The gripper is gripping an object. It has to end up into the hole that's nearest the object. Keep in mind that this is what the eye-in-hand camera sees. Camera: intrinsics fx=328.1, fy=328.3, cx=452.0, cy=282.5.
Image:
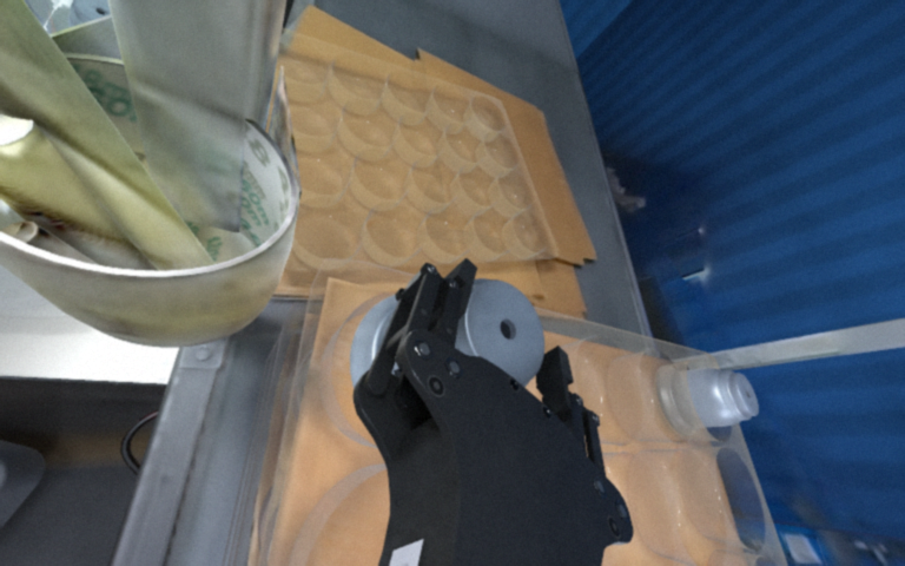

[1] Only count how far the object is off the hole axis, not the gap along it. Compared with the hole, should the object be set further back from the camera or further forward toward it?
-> Further forward

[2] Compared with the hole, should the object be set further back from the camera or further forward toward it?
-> Further forward

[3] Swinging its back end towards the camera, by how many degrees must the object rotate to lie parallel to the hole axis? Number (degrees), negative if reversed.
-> 1

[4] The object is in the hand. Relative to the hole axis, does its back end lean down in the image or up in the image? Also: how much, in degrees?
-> 0°

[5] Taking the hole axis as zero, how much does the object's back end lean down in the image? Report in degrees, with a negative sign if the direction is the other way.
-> 0

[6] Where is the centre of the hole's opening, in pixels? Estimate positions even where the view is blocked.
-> x=413, y=364

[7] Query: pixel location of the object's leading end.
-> x=420, y=361

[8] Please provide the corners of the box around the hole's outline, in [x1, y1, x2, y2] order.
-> [331, 289, 477, 454]

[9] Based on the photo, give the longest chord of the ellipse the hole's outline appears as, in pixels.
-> 165 px

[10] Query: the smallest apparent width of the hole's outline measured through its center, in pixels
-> 144 px

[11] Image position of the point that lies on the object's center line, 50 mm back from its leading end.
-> x=466, y=344

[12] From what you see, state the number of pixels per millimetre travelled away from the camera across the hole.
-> 1.4

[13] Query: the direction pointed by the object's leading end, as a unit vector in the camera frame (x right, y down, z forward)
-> [-0.56, 0.36, 0.75]

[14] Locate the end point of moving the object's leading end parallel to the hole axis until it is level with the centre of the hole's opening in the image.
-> x=419, y=362

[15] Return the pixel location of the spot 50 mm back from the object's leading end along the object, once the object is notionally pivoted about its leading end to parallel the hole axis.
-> x=465, y=344
